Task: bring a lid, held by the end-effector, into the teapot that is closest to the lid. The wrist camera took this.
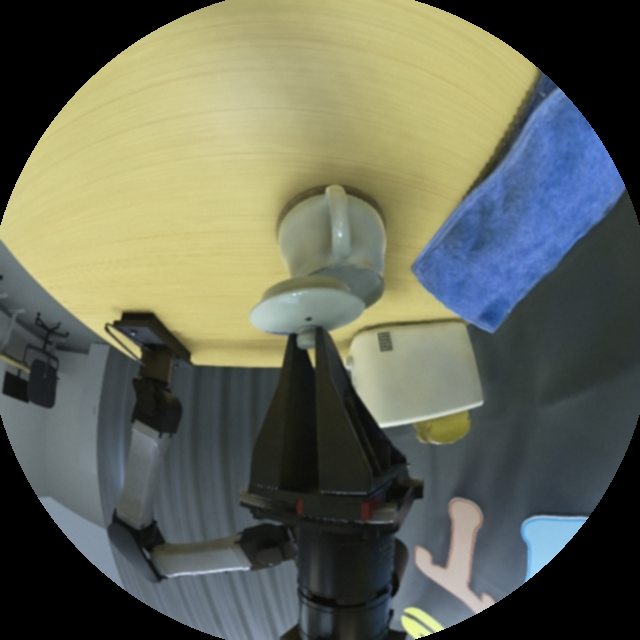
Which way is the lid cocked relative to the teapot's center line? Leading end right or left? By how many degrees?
2° left

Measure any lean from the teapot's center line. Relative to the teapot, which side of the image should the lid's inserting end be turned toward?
Right

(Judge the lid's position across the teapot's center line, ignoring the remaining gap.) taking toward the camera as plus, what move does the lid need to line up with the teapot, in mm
-20 mm

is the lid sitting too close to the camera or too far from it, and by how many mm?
too close to the camera, 20 mm
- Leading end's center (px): (305, 298)
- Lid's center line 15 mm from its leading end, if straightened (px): (306, 322)

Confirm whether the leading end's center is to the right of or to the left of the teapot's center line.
Left

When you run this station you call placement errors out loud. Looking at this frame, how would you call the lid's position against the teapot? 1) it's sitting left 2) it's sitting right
1
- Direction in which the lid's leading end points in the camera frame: [-0.12, -0.93, 0.35]
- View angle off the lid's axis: 64°
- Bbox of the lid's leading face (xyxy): [260, 274, 350, 315]
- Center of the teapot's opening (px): (339, 295)
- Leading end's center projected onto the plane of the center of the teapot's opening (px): (304, 279)

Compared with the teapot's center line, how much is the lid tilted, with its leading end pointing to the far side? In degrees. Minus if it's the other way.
-7
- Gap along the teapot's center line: 13 mm
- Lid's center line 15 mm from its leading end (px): (308, 323)
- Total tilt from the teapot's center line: 7°
